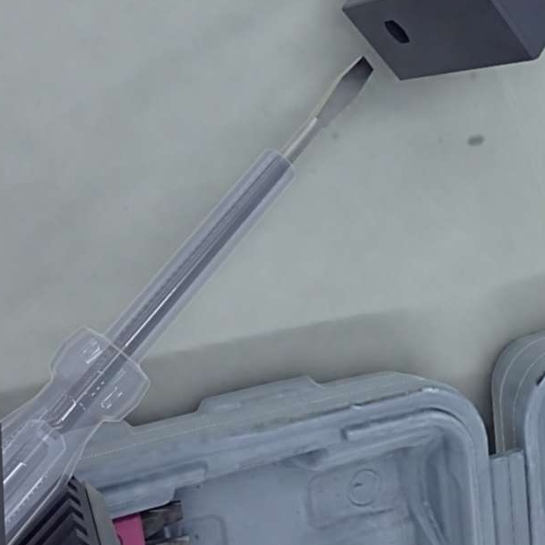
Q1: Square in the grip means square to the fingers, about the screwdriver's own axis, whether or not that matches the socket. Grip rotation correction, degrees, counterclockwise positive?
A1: +8°
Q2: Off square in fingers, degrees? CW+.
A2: +8°
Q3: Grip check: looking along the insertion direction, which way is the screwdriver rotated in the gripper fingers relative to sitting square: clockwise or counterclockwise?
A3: Clockwise
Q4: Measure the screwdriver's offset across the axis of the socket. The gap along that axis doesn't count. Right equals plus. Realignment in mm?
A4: 1.0 mm
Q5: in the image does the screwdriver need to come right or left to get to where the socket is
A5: right
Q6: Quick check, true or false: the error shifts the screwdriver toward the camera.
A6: False
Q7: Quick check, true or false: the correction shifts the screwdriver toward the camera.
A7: True
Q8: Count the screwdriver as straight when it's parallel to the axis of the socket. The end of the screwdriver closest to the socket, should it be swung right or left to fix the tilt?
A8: It should be swung left.
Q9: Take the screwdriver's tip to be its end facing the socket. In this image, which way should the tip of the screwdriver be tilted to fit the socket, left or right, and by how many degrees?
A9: Left, 5 degrees
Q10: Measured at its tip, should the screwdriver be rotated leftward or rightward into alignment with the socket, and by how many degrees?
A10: Leftward, 5°
